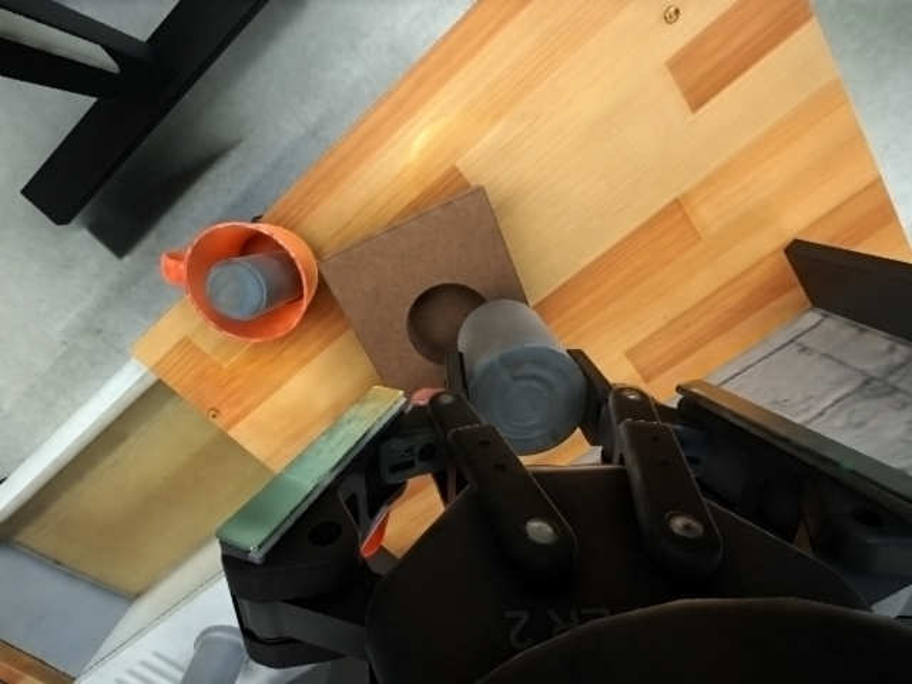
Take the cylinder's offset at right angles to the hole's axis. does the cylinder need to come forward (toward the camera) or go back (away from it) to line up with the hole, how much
forward, 9 mm

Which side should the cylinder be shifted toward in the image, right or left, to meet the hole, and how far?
Left, 24 mm

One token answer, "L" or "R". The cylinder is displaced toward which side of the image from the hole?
R

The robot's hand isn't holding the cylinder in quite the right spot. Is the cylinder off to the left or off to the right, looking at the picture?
It's off to the right.
